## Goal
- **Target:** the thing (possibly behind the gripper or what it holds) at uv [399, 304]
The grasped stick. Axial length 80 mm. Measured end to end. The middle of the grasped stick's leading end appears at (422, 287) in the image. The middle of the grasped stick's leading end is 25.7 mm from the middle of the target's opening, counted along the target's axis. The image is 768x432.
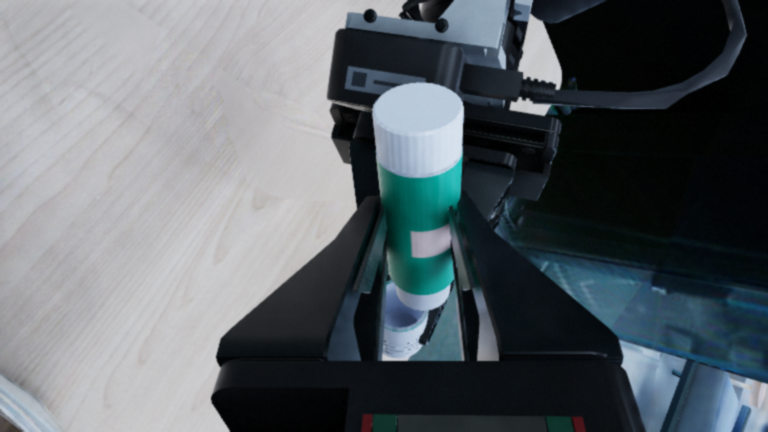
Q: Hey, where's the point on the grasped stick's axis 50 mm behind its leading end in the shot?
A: (420, 190)
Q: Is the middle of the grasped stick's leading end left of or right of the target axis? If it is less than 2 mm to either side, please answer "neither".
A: right
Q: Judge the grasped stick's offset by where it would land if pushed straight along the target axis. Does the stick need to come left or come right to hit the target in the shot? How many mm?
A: Left, 8.8 mm
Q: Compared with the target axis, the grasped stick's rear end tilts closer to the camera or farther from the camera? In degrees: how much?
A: farther, 5.6°
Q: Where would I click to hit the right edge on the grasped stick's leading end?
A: (450, 288)
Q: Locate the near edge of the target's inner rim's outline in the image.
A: (397, 327)
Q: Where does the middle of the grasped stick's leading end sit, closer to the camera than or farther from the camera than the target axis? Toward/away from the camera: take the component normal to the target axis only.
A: closer
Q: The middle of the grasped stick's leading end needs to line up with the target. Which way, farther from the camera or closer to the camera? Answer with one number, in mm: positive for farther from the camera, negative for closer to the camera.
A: 6.0
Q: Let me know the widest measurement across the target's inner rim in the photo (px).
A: 51 px
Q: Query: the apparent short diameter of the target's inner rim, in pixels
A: 45 px
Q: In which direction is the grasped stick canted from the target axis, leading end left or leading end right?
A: right
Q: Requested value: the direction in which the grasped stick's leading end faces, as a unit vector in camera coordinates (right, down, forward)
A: [0.07, 0.69, 0.72]
